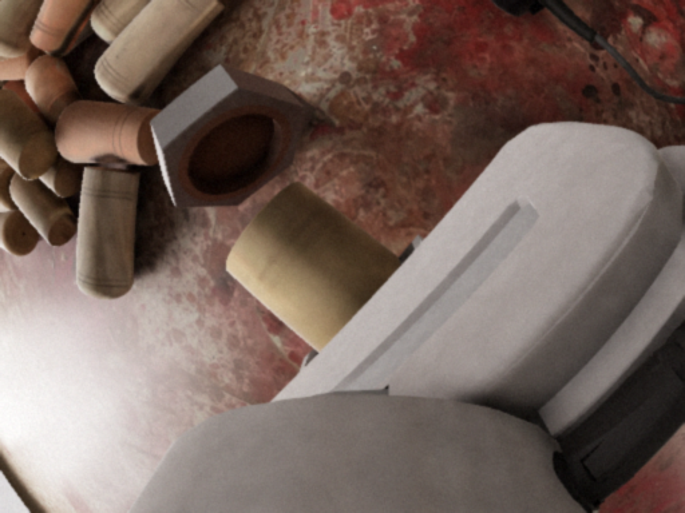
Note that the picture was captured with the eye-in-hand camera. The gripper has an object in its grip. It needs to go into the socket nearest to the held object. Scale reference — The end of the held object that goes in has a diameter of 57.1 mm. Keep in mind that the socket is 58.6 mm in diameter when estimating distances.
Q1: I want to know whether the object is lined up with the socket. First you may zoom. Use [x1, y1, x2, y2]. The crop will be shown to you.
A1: [100, 50, 430, 380]
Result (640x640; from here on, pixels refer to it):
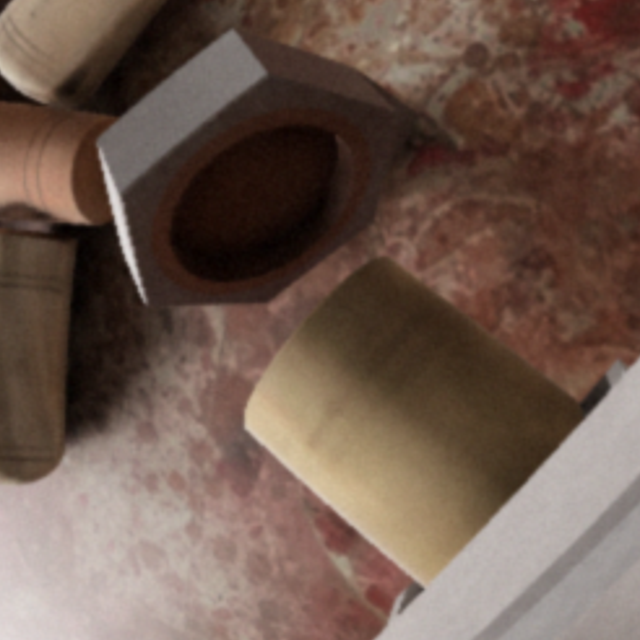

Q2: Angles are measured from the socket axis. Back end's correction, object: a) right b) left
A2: b

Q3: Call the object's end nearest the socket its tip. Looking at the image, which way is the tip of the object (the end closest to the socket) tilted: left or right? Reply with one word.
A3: left

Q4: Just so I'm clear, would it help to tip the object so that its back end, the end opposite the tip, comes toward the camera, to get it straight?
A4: Yes

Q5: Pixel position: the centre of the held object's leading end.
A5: (316, 342)

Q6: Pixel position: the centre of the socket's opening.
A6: (265, 209)

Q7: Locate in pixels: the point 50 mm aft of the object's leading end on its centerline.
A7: (469, 469)

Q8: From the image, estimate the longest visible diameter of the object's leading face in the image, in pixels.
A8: 223 px

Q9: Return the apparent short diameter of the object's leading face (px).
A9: 43 px

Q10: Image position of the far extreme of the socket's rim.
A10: (295, 259)

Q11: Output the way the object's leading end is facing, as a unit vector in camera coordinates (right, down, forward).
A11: [-0.77, -0.64, -0.05]

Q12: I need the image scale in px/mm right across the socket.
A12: 3.5

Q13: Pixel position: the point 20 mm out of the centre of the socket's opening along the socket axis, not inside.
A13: (295, 256)

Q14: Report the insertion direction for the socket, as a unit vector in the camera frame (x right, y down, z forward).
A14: [-0.56, -0.78, 0.28]

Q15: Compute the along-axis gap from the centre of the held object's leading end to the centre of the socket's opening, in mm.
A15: 46 mm

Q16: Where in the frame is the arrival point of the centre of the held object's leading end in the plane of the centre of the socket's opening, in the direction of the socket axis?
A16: (245, 223)

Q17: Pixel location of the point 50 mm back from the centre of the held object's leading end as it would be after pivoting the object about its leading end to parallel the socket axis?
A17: (422, 507)
